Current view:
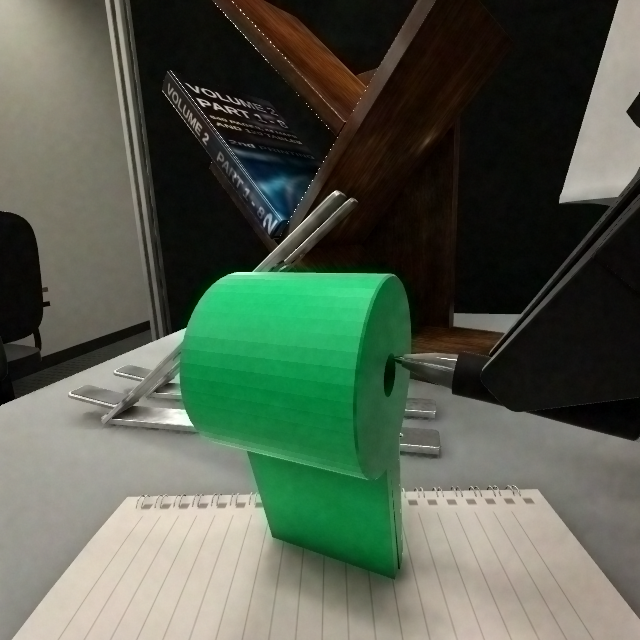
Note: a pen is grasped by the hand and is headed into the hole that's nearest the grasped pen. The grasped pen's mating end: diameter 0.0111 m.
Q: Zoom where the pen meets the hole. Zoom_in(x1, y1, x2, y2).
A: zoom_in(360, 270, 510, 420)
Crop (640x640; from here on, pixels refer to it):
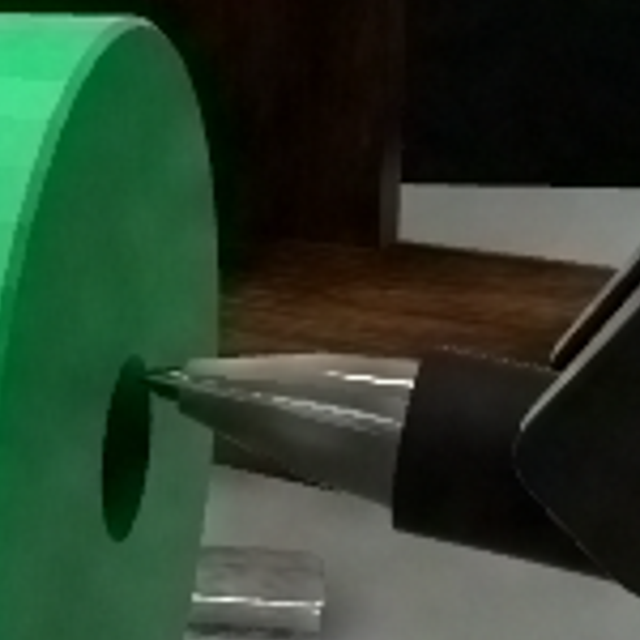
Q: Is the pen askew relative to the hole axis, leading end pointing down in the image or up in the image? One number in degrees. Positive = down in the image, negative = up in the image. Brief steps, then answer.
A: Leading end at [140, 377]
10 mm back along its center line: [298, 411]
If it were straight, that would be at [301, 393]
The difference has a component of 18.5 px down in the image
At about 16.53 px/mm, that's 18.5 / 16.53 = 1.1 mm
Its back end leans asin(1.1 / 10) = 6° that way, so its leading end points up in the image
Answer: -6
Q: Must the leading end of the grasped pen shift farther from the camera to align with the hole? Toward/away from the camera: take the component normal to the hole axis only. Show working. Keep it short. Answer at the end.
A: Leading end at [140, 377], hole at [127, 448]
Gap along the axis ≈ 1.1 mm
Pushed straight in, it lands at [123, 375]
Its miss has a component of 11.2 px closer to the camera
Scale that way ≈ 3.88 px/mm
Offset = 11.2 / 3.88 = 2.9 mm
Answer: yes
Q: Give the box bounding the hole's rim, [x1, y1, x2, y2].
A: [101, 354, 151, 543]
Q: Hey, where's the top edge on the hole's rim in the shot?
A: [136, 353]
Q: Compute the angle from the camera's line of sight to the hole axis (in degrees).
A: 76 degrees
